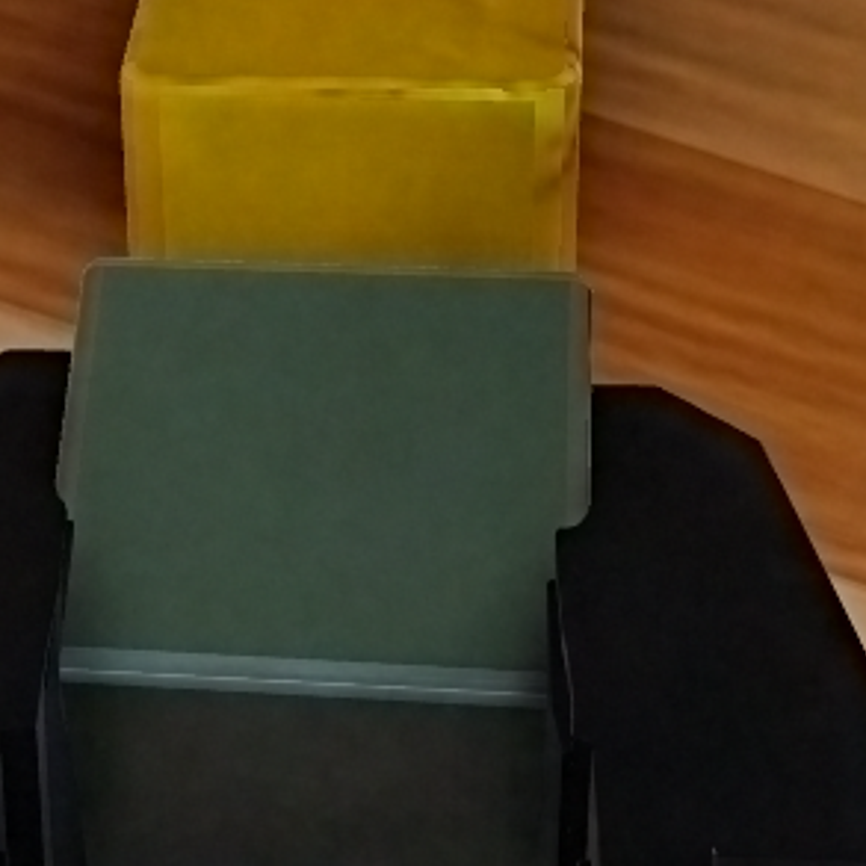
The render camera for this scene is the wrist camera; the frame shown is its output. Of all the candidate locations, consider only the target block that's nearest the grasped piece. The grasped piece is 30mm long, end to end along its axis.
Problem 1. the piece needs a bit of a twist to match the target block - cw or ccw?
ccw

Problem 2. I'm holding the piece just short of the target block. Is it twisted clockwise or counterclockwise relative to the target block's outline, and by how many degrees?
Clockwise, 2.0 degrees.

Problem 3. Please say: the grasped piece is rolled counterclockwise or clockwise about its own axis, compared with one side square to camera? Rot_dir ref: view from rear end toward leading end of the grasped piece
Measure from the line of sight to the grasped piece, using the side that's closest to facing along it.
counterclockwise

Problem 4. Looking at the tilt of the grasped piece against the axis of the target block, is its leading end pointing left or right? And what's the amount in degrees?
2.4° left

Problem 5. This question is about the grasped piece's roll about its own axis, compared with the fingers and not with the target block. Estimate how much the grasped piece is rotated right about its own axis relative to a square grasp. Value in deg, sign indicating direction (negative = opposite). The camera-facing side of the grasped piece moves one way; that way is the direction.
1.0

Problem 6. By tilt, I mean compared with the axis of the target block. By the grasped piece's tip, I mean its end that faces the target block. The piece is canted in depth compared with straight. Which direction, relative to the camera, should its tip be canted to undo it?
Away from the camera

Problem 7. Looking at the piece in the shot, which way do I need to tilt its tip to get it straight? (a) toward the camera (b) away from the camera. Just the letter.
b
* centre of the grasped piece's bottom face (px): [335, 413]
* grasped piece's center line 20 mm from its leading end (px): [315, 681]
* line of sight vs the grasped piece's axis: 50.8°
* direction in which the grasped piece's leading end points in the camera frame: [0.11, -0.78, 0.62]
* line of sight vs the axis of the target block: 31.0°
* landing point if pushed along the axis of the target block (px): [351, 289]
